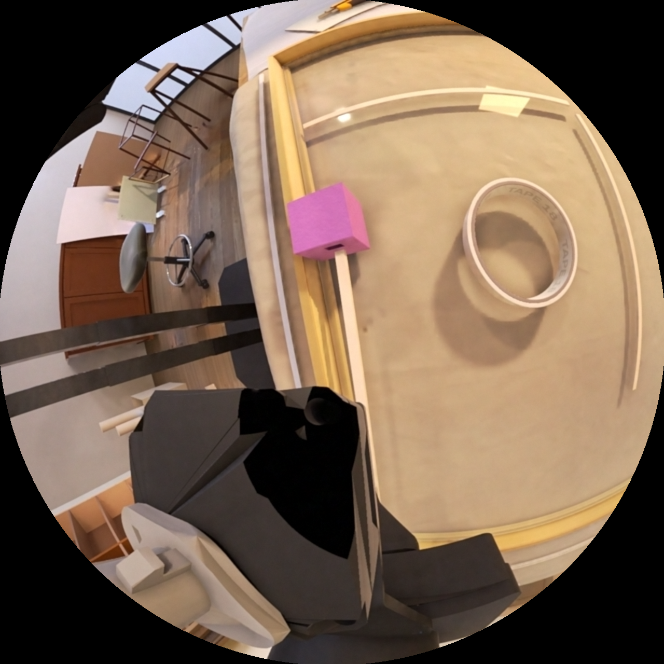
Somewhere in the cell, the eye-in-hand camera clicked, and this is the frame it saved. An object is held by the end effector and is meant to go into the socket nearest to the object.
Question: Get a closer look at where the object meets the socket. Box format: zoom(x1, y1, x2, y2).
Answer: zoom(280, 220, 380, 320)
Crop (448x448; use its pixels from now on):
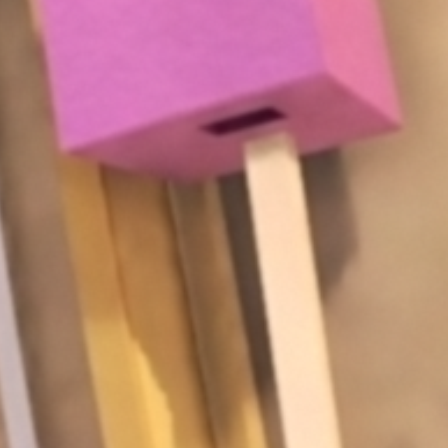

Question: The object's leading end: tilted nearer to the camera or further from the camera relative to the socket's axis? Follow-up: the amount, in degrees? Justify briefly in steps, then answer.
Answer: If it were straight, the object would be seen about 76° from end-on
It's seen about 70° from end-on
Its rear end leans 76 - 70 = 6° nearer to the camera, so its leading end points further from the camera
Answer: 6 degrees further

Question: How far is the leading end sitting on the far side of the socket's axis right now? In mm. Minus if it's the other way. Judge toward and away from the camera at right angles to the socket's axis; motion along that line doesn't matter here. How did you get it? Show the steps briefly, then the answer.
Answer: Leading end at [268, 139], socket at [242, 122]
Gap along the axis ≈ 4.2 mm
Pushed straight in, it lands at [262, 108]
Its miss has a component of 9.8 px nearer to the camera
Scale that way ≈ 2.07 px/mm
Offset = 9.8 / 2.07 = 4.7 mm
Answer: -4.7

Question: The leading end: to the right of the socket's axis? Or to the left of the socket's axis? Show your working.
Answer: Leading end at [268, 139], socket at [242, 122]
Gap along the axis ≈ 4.2 mm
Pushed straight in, it lands at [262, 108]
Its miss has a component of 21.9 px to the right
Scale that way ≈ 7.77 px/mm
Offset = 21.9 / 7.77 = 2.8 mm
Answer: right
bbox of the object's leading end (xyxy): [241, 130, 294, 149]
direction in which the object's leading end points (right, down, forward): [-0.17, -0.99, 0.01]
